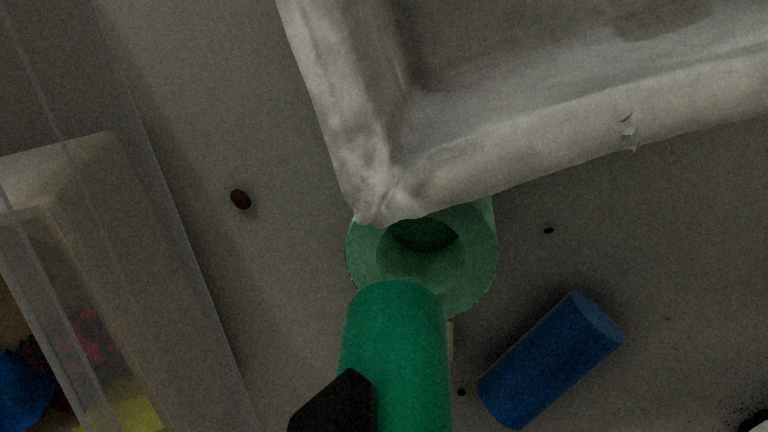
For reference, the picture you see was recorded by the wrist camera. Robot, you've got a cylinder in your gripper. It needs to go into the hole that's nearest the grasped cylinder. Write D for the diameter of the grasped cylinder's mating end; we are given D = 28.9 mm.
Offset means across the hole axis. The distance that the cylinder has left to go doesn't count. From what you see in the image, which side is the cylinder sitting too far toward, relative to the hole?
The left

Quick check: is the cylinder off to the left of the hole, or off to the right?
It's off to the left.

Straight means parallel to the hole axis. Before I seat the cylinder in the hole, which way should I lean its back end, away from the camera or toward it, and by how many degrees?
Toward the camera, by 6.7 degrees.

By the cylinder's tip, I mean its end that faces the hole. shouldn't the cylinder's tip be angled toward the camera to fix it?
no

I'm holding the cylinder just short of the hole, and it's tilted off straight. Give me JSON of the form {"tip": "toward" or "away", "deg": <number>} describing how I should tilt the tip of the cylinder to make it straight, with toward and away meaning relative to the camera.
{"tip": "away", "deg": 6.7}

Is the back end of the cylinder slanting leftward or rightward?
It slants rightward.

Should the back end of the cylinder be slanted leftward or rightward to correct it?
It should be slanted leftward.

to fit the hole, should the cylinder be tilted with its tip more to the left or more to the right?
right

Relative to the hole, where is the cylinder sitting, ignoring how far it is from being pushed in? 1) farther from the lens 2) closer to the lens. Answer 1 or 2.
1
